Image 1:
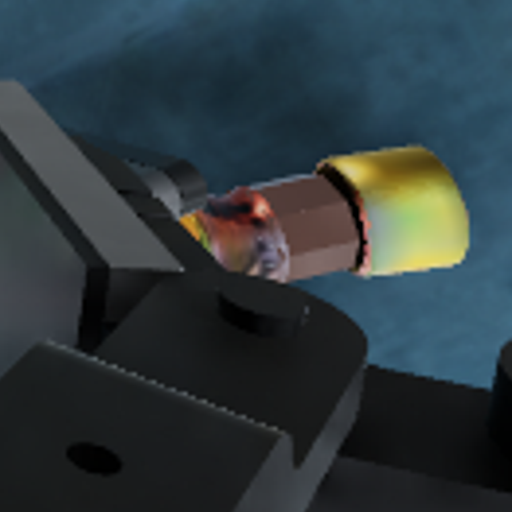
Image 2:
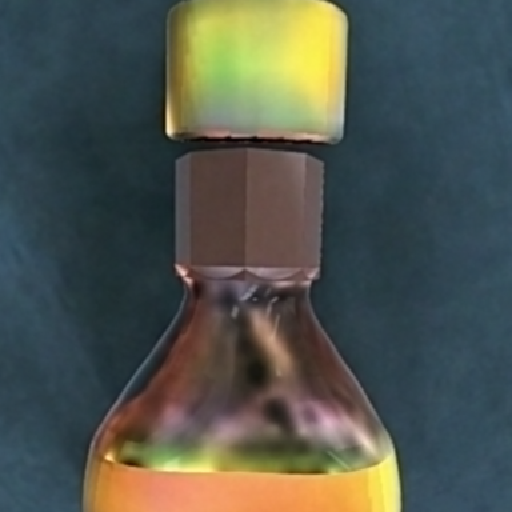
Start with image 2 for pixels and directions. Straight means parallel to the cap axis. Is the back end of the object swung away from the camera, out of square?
No
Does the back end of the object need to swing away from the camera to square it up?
Yes
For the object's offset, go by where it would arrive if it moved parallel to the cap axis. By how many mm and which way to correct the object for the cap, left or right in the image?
0.9 mm right
